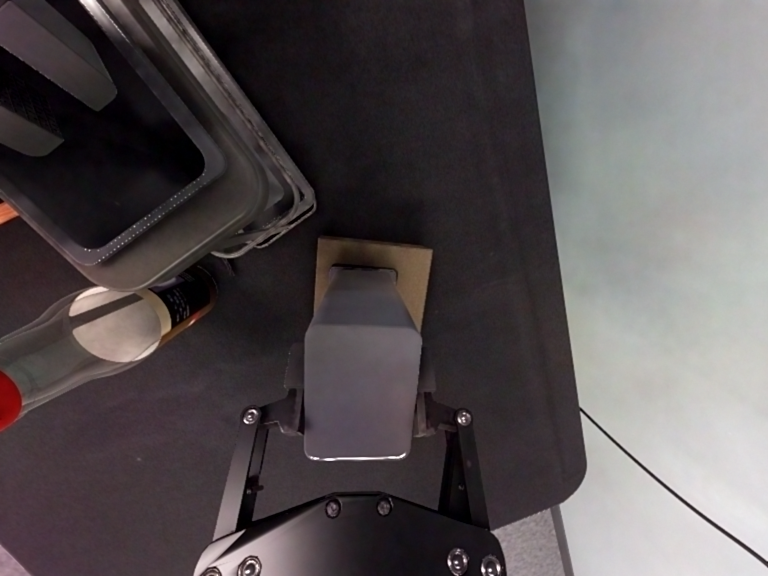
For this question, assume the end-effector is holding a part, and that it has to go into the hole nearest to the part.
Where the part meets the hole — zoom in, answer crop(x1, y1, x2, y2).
crop(260, 210, 490, 440)
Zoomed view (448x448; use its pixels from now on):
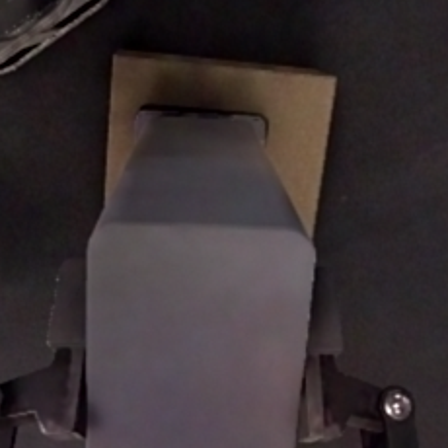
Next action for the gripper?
Swing the part's back end 3° to the right and 2° away from the viewer, pivoting on its leading end. Twist it 3° clockwise, as seen from its back end. Shift the part 0.1 cm to the right. Then push it straight in.
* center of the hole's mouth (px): (198,186)
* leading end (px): (197,190)
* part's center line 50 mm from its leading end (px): (197,236)
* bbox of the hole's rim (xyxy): [127, 102, 270, 262]
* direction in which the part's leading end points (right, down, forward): [-0.08, -0.22, 0.97]
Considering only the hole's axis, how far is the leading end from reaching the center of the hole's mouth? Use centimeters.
Unclear from this far: about 0 to 1.3 cm. A closer look would settle it.
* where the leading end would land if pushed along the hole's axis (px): (196,187)
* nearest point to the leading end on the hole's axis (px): (198,189)
